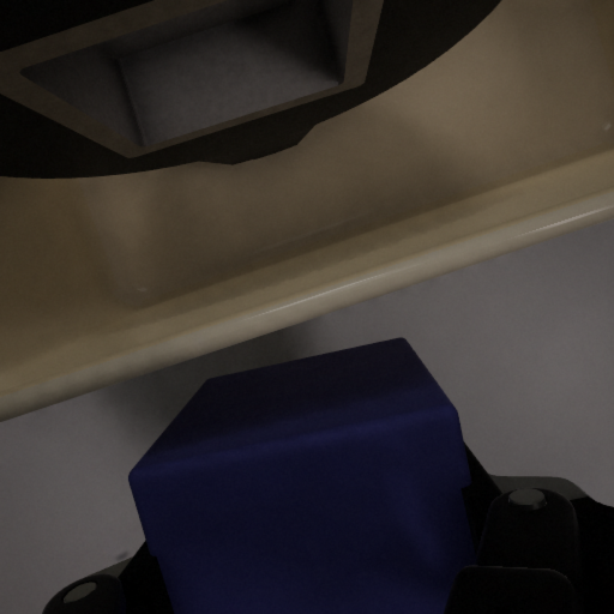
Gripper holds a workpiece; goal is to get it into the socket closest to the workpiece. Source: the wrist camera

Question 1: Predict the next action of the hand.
Swing the workpiece's tail end 3 deg right and 3 deg to the near side, pivoting on its leading end. Shift the workpiece 3.6 mm right and 3.3 mm to the far side. Then push it straight in.
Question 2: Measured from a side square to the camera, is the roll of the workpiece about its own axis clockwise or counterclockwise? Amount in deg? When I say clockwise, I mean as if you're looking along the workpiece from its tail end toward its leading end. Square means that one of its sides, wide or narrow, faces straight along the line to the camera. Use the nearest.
counterclockwise, 8 deg
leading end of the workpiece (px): [296, 388]
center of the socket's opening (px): [219, 79]
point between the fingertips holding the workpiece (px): [326, 496]
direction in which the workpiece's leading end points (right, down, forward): [-0.22, -0.97, -0.13]
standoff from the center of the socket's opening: 72.2 mm
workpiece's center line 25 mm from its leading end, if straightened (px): [327, 488]
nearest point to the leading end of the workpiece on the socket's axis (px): [310, 380]
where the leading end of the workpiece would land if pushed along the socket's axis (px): [202, 77]
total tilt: 4 deg
